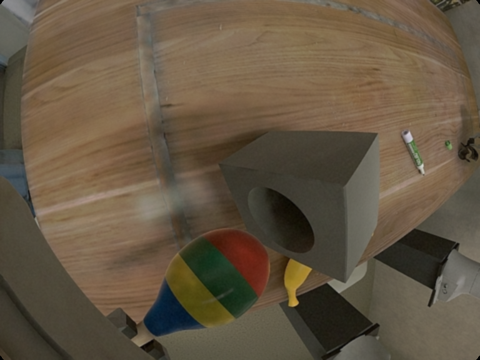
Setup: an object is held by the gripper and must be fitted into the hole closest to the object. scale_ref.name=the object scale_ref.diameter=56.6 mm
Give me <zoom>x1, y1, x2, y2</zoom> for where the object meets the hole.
<zoom>90, 100, 350, 360</zoom>
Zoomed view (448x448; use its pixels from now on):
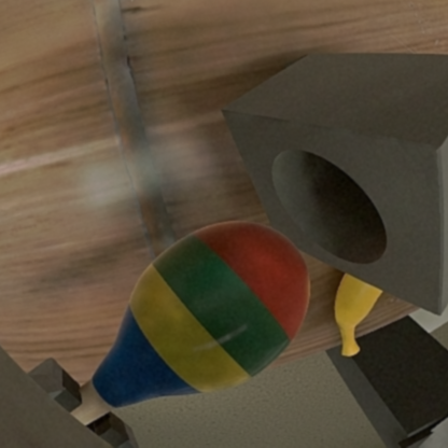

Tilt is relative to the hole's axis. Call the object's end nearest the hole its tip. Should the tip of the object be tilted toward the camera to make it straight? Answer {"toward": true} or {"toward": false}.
{"toward": false}

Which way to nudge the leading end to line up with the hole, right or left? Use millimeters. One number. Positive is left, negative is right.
0

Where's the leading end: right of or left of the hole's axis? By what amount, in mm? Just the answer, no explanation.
0 mm

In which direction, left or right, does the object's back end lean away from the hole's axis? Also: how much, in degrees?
Left, 1 deg

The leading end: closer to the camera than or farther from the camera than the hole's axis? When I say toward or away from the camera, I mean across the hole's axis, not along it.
Farther

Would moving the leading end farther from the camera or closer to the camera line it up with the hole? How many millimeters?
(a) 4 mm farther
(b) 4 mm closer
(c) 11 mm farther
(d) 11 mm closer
b
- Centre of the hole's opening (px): (324, 211)
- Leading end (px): (290, 244)
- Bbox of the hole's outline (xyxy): [271, 149, 386, 263]
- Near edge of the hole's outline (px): (354, 180)
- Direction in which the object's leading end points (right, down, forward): [0.73, -0.55, 0.40]
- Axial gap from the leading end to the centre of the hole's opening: 19 mm
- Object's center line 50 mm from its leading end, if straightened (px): (192, 331)
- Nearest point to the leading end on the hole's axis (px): (293, 241)
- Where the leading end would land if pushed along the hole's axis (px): (321, 213)
